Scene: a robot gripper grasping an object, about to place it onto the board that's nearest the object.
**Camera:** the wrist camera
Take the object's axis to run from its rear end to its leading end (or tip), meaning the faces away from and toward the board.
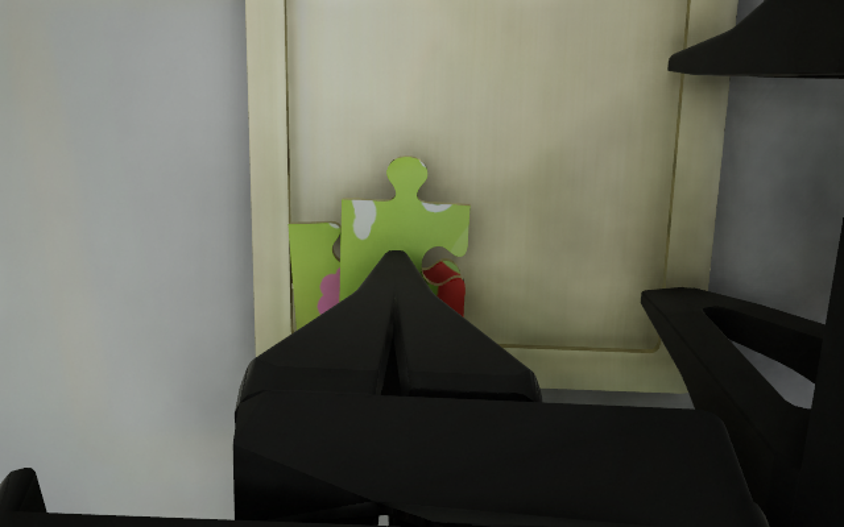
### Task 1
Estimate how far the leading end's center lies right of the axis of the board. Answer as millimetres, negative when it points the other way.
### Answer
-18

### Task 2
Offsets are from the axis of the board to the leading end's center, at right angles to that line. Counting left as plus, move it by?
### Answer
-18 mm

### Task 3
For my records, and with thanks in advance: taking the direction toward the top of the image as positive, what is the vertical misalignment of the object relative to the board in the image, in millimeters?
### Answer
-23 mm

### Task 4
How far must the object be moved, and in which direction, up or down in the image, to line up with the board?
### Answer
23 mm up

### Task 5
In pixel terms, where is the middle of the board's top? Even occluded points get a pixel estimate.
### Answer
x=481, y=161

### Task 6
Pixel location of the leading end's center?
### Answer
x=403, y=261

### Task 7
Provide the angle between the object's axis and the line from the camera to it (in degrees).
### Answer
15

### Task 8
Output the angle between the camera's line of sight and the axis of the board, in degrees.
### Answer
8

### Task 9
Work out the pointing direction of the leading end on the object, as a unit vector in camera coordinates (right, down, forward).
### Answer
[0.01, -0.26, 0.97]

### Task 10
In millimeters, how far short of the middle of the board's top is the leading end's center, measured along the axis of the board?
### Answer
Can't tell exactly when looking along the axis: probably 0 to 19 mm. A look from the side would help.

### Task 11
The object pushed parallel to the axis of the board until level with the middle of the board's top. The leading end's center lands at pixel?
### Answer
x=404, y=259

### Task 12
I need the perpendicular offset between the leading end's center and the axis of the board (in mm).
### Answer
29
